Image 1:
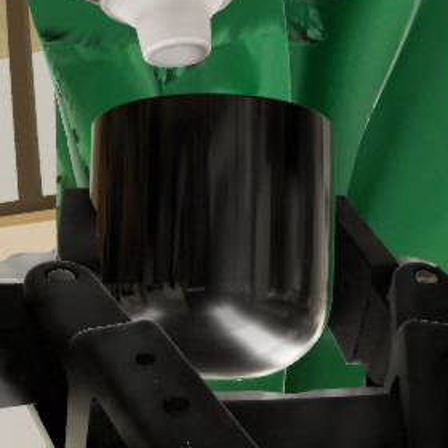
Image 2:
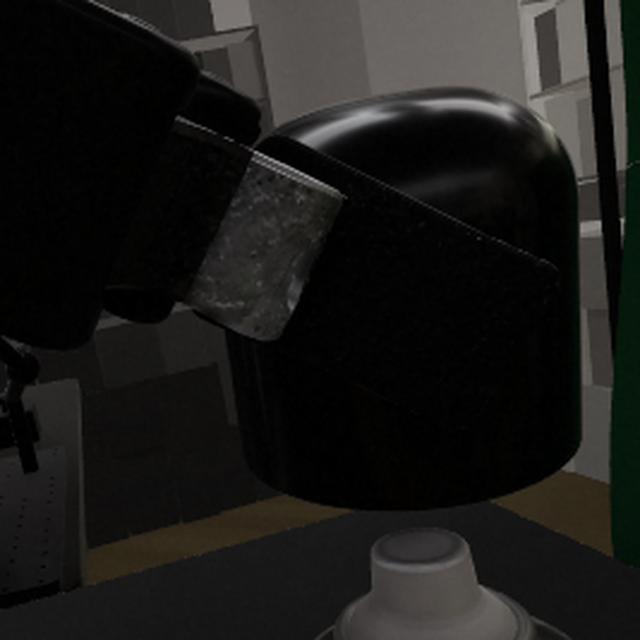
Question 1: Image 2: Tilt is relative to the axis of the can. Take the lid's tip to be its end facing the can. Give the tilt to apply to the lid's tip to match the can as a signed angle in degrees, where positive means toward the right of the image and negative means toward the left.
+3°
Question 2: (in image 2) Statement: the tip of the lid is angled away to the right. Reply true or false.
false
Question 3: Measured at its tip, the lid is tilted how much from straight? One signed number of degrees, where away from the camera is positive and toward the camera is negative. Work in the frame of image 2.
+8°
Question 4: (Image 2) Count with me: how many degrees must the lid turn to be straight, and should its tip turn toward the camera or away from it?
8 degrees, toward the camera.
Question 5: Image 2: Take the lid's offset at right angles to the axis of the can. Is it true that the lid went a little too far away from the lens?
Yes
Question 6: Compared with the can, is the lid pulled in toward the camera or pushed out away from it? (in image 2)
Pushed out
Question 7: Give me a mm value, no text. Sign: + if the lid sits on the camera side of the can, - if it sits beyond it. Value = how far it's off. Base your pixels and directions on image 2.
-6
